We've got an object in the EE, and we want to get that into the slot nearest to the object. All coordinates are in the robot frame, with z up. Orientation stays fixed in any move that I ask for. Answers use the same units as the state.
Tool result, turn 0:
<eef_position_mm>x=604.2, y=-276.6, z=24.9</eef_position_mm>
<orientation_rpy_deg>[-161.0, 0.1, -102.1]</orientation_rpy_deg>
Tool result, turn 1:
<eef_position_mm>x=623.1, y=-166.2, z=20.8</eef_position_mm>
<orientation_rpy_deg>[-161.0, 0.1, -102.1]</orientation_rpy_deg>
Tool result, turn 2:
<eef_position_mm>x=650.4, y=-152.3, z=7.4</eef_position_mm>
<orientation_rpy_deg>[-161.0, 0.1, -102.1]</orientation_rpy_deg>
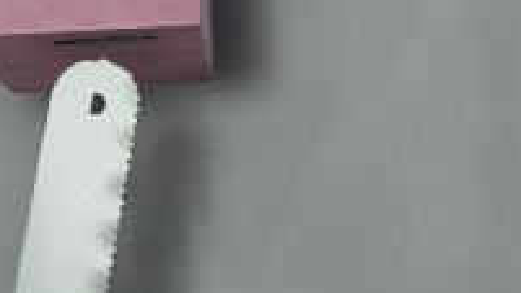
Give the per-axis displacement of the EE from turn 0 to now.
x=46.2, y=124.3, z=-17.5
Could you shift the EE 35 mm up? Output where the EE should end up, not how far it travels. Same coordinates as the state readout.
x=650.4, y=-152.3, z=42.4
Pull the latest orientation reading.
[-161.0, 0.1, -102.1]
